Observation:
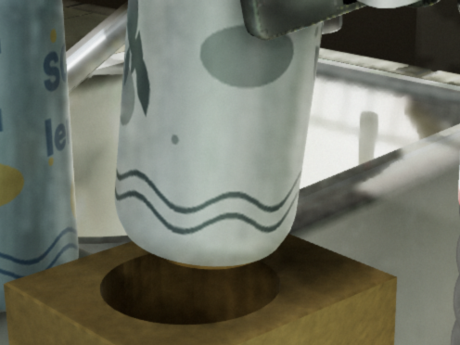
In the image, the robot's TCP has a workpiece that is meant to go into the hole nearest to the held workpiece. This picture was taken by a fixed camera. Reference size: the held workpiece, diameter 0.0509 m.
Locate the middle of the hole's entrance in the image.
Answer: x=190, y=284

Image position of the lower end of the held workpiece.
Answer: x=201, y=237

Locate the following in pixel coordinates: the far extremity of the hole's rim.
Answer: x=189, y=248

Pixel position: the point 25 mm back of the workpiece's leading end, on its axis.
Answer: x=210, y=157

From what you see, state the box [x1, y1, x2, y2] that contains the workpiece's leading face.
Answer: [129, 206, 272, 272]

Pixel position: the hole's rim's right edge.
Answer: x=280, y=281

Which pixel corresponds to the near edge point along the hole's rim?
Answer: x=191, y=324

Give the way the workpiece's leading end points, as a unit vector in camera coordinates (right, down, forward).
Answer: [-0.11, 0.89, 0.44]

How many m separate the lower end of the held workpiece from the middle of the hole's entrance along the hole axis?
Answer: 0.0132 m

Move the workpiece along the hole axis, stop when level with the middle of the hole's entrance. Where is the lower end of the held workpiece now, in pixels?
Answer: x=202, y=280

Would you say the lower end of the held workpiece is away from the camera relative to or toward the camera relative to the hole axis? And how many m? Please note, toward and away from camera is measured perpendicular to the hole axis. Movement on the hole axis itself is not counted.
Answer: away, 0.0024 m

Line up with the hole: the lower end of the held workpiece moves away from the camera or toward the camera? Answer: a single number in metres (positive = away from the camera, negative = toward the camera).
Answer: -0.0024

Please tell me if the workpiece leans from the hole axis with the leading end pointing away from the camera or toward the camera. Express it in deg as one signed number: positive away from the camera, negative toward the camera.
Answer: +4

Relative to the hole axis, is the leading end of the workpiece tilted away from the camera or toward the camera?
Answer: away

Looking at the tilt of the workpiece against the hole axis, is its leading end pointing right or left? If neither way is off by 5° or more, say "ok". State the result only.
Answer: left

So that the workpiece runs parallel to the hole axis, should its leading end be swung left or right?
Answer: right
